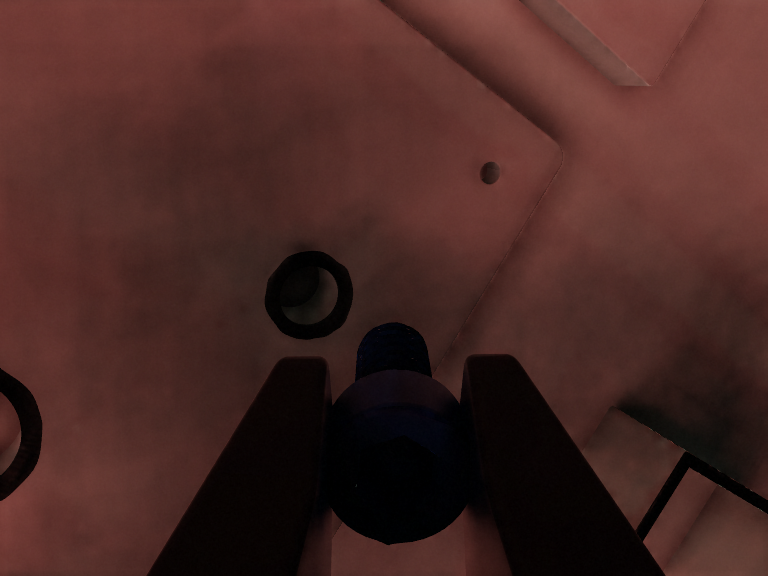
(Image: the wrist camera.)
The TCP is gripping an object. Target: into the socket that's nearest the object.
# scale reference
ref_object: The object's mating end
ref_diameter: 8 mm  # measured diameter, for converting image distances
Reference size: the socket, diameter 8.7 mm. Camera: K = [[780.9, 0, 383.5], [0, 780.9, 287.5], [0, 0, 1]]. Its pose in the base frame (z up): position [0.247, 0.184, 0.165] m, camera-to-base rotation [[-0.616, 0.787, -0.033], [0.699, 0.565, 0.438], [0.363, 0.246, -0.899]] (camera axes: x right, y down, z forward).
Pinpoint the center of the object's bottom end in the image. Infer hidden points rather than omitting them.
(392, 354)

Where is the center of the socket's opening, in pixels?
(310, 296)

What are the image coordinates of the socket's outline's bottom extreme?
(310, 326)

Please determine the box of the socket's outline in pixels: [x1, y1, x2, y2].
[280, 266, 339, 325]

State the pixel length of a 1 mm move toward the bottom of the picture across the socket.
6.8

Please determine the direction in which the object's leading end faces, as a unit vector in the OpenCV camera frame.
[-0.01, -0.27, 0.96]

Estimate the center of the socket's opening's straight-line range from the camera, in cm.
11.2 cm

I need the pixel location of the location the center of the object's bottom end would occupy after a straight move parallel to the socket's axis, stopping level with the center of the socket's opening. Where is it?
(326, 297)

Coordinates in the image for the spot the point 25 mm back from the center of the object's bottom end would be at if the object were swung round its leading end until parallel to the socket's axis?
(501, 448)

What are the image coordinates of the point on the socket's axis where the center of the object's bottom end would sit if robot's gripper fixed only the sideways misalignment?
(372, 353)

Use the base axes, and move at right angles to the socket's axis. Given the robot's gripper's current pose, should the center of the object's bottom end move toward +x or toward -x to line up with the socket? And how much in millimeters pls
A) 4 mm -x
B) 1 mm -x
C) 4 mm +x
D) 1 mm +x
D

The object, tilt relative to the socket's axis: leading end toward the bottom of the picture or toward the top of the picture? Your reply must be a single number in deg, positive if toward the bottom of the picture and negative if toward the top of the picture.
0

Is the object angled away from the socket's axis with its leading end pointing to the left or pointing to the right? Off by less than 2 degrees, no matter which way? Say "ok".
Right

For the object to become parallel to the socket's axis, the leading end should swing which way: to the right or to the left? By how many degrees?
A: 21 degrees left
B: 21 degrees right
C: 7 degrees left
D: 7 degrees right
A

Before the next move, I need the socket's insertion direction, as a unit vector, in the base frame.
[0.00, 0.00, -1.00]

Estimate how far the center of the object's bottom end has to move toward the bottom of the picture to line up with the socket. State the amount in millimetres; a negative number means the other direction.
0

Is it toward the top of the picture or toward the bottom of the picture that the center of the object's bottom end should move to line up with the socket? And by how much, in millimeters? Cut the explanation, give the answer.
0 mm
